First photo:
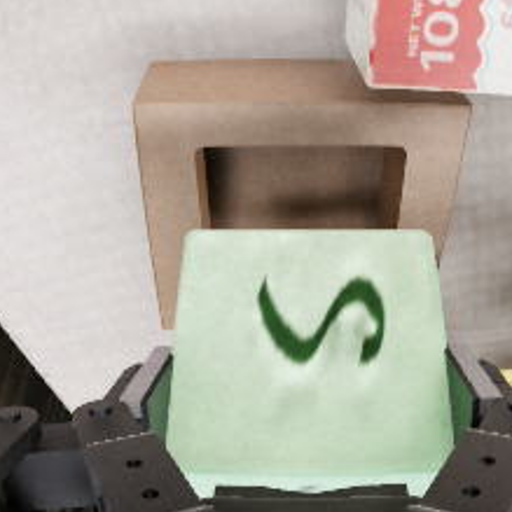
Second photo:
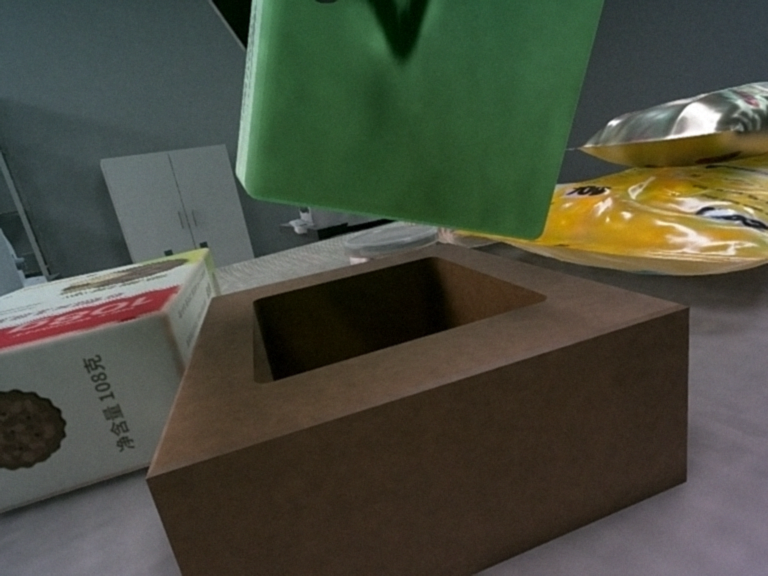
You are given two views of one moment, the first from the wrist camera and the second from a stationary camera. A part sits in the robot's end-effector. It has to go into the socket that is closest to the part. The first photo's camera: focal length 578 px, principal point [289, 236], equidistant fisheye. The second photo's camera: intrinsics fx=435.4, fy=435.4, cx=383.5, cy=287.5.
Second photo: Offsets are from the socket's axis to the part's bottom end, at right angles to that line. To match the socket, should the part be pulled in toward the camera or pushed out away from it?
Pulled in
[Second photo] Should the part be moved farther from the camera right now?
No
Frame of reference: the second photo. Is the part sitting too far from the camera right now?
Yes
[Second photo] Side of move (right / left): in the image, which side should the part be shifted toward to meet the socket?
Left
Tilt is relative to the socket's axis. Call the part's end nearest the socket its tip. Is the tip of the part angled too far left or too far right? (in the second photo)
Too far left
